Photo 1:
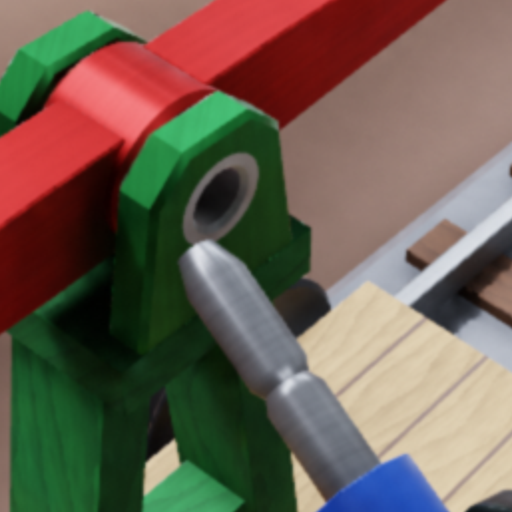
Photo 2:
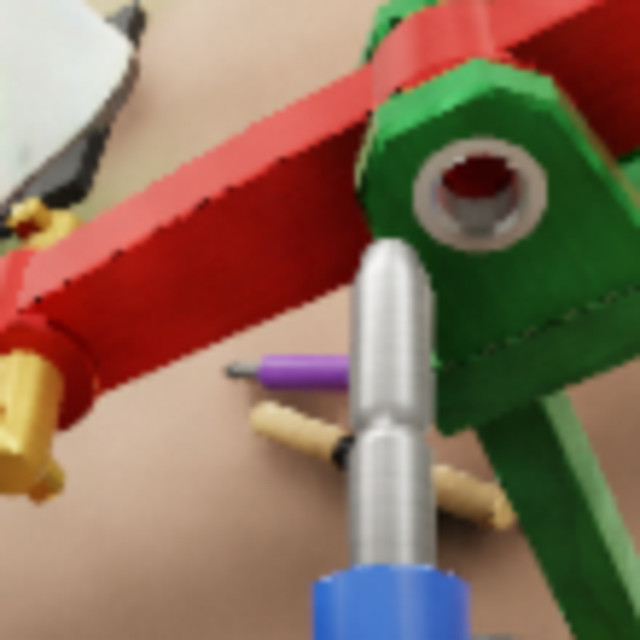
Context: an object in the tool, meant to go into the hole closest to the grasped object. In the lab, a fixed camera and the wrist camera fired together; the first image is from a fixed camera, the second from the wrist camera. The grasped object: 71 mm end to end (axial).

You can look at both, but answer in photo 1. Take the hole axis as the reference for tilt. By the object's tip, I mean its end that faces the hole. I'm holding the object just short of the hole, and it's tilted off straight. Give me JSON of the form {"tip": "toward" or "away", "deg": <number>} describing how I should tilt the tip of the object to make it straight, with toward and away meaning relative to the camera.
{"tip": "away", "deg": 10}

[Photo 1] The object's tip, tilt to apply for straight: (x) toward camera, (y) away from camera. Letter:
y

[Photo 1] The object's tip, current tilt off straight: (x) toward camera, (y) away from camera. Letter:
x

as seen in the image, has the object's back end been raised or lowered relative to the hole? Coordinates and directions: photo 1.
it's been lowered.

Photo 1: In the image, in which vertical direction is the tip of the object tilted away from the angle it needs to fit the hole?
Up

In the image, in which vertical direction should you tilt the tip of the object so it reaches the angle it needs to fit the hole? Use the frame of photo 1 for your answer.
Down

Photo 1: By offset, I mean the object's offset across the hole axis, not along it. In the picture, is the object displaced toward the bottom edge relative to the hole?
Yes

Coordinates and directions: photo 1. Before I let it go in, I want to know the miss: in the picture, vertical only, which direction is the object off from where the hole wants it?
Down

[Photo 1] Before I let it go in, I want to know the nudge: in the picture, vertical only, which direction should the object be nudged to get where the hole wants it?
Up

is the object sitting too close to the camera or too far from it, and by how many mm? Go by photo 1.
too close to the camera, 6 mm

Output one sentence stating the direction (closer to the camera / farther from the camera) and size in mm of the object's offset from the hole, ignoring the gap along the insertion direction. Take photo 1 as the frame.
The object is 6 mm closer to the camera.
